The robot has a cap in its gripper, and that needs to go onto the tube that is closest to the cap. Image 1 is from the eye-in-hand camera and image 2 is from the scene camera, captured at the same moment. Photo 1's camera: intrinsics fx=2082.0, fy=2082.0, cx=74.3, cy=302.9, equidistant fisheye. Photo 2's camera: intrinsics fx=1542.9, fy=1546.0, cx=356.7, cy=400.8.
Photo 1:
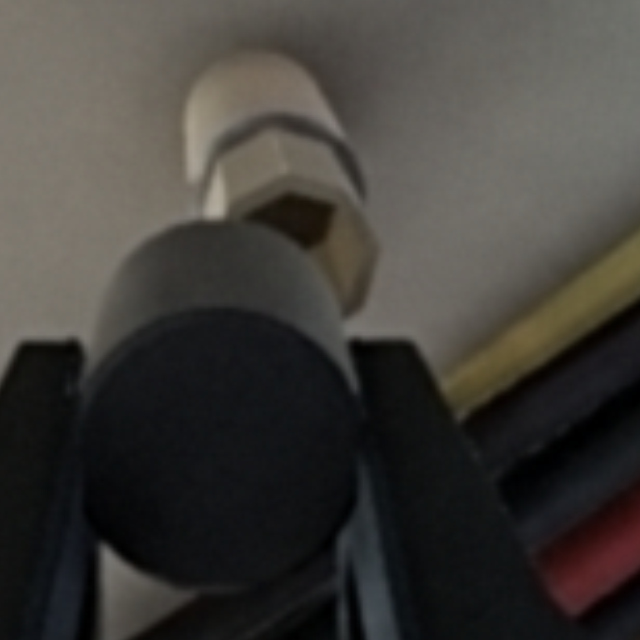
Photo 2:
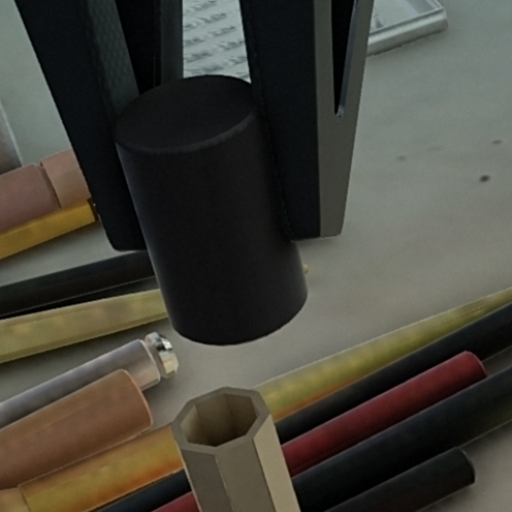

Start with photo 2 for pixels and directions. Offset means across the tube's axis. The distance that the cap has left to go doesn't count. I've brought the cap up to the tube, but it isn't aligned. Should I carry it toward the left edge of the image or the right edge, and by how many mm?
The left edge, 7 mm
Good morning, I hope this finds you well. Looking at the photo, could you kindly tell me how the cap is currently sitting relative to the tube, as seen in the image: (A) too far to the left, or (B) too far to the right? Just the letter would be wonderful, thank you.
B
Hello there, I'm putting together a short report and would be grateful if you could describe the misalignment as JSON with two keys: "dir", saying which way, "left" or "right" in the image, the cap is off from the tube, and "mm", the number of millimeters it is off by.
{"dir": "right", "mm": 7}
